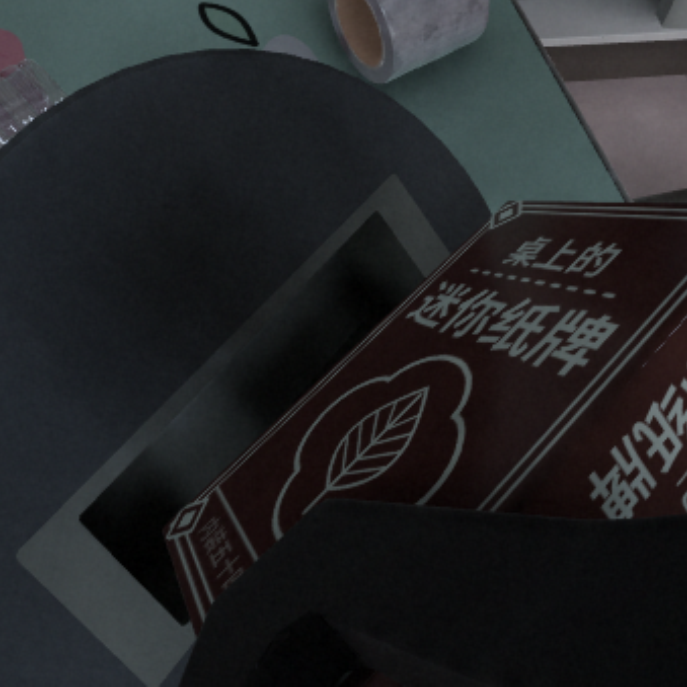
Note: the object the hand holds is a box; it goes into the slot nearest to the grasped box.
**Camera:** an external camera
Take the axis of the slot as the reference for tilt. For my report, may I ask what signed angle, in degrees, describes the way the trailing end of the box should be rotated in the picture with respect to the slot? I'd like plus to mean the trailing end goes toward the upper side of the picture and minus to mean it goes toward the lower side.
+11°

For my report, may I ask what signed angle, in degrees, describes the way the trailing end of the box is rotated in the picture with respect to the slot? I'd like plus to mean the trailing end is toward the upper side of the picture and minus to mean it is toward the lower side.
-11°

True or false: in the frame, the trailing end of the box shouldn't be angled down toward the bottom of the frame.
True

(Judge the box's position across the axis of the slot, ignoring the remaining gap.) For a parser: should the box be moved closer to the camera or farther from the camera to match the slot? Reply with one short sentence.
It should be moved closer to the camera.

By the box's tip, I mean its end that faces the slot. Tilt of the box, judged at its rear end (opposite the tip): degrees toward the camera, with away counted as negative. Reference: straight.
9°

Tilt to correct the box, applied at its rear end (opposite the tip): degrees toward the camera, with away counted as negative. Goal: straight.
-9°

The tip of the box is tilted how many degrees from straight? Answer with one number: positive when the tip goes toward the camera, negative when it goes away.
-9°

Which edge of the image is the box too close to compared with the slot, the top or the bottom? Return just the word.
top
